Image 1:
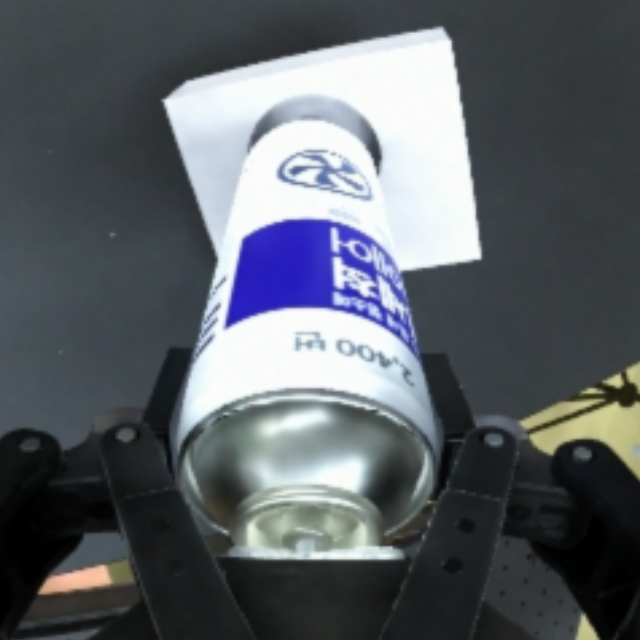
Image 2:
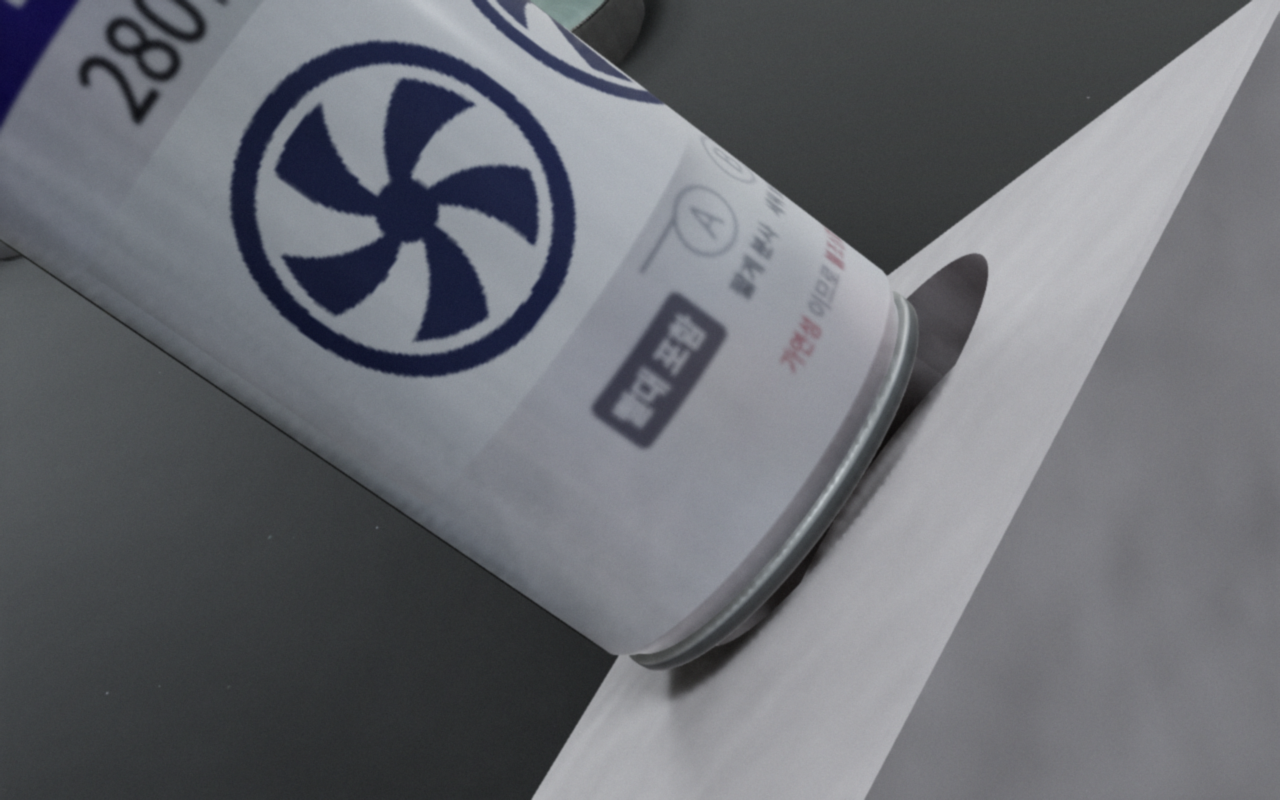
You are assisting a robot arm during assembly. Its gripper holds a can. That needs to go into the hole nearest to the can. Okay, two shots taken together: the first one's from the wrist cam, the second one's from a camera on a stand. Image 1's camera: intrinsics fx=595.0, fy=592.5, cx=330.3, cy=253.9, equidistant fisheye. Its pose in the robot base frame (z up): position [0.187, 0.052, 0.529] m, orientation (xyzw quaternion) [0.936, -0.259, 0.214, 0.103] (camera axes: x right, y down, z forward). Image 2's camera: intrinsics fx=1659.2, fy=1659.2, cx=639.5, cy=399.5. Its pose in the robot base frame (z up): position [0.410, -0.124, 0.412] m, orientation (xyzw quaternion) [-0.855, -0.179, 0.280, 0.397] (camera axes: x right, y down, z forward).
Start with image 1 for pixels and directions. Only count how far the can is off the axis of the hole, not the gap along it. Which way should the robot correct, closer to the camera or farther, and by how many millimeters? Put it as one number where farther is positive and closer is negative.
-9 mm
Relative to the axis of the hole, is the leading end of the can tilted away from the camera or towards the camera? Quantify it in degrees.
away, 2°
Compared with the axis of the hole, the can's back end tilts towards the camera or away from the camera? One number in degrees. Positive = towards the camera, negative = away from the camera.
2
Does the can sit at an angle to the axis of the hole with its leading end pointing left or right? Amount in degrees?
left, 6°
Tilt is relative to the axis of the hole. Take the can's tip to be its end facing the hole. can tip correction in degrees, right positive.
6
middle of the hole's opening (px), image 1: x=313, y=159
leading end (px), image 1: x=309, y=179
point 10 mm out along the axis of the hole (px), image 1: x=311, y=167
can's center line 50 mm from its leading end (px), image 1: x=308, y=232
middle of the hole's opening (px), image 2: x=838, y=447
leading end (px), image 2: x=772, y=481
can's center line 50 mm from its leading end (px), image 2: x=457, y=254
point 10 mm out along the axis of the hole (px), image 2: x=775, y=403
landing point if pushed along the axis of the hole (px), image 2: x=799, y=500
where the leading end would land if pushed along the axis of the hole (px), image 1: x=310, y=176
